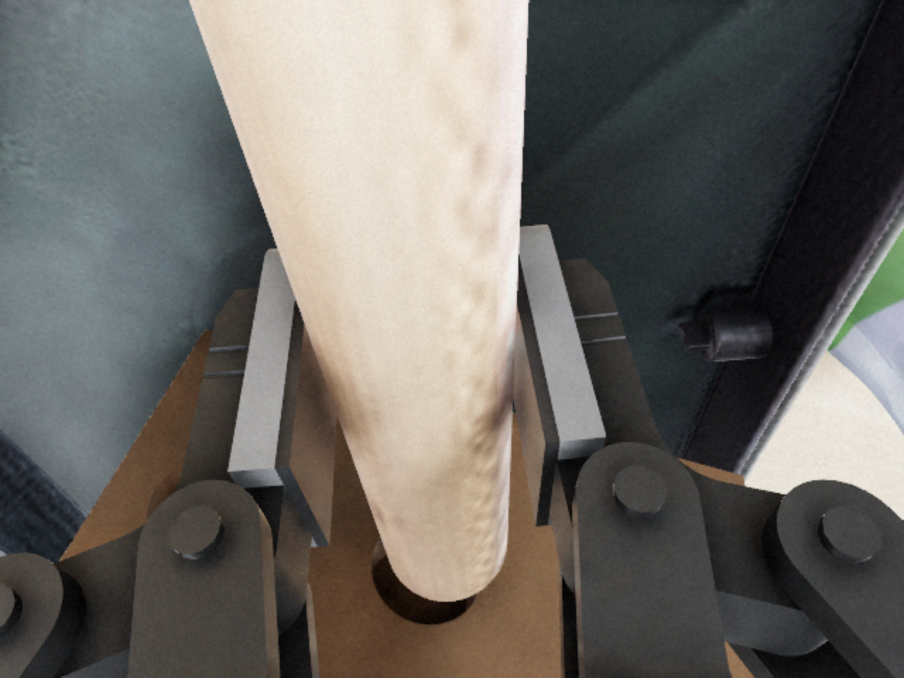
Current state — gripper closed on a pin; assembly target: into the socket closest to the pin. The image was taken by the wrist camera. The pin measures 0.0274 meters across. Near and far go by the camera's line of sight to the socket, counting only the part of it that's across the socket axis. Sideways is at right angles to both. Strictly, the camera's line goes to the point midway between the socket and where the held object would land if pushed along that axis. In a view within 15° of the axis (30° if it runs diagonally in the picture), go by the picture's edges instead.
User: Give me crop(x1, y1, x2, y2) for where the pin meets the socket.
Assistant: crop(190, 128, 740, 678)
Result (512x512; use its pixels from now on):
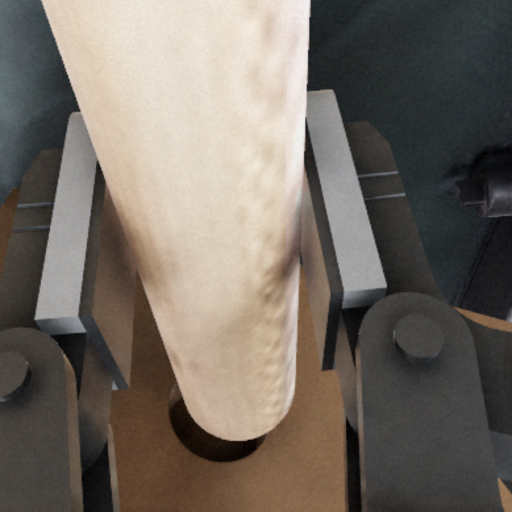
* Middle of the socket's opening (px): (221, 407)
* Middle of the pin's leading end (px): (239, 385)
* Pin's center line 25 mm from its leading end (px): (232, 341)
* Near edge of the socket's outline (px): (200, 457)
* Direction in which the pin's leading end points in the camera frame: [0.05, 0.62, 0.78]
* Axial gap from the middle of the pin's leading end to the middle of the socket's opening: 24.4 mm
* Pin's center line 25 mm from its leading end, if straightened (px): (259, 335)
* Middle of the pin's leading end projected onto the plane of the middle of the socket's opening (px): (223, 422)
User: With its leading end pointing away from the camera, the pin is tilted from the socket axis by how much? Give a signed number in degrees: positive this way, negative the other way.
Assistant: 8.2
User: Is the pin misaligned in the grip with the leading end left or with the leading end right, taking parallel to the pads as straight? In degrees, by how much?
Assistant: 0.0 degrees
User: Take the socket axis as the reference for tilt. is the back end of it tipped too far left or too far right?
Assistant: left
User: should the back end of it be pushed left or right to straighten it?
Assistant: right
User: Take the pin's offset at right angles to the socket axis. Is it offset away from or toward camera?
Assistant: Toward
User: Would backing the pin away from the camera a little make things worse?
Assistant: No
